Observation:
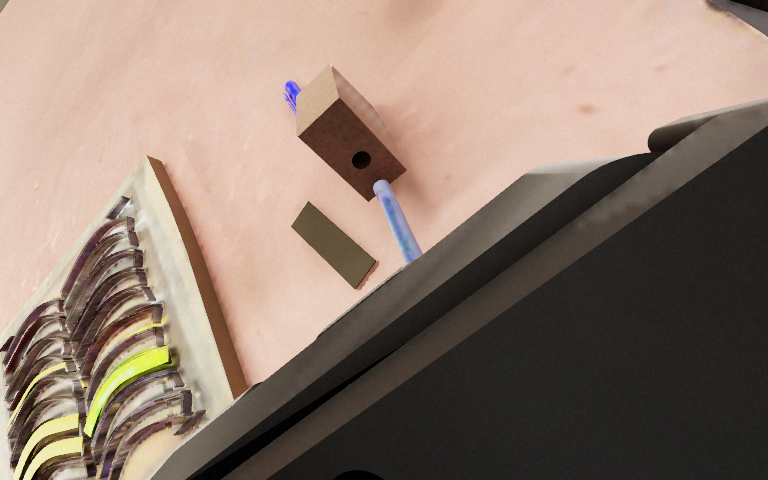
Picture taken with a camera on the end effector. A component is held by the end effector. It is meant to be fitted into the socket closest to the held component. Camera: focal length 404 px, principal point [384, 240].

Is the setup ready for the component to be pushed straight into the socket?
No. Swing the component's back end 4.6° left and 10.6° closer to the camera, pivoting on its leading end. Shift the component 5 mm left and 12 mm closer to the camera. Then push it straight in.
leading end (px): [381, 186]
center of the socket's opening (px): [361, 160]
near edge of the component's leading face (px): [379, 180]
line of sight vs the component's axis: 41.5°
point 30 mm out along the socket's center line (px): [371, 194]
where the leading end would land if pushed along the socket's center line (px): [379, 180]
